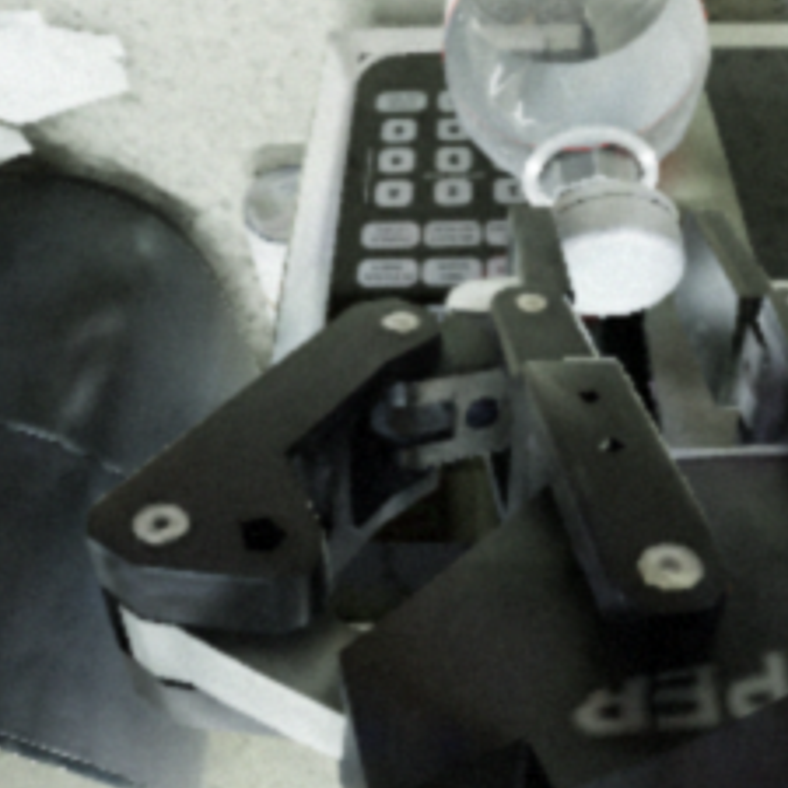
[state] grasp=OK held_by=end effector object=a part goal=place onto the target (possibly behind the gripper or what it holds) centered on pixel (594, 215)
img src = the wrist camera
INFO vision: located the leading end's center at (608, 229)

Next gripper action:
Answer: Move the part 2.3 mm left and 2.9 mm farther from the camera. Then push it straight on.
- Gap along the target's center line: 6.6 mm
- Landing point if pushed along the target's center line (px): (604, 204)
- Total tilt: 1 deg
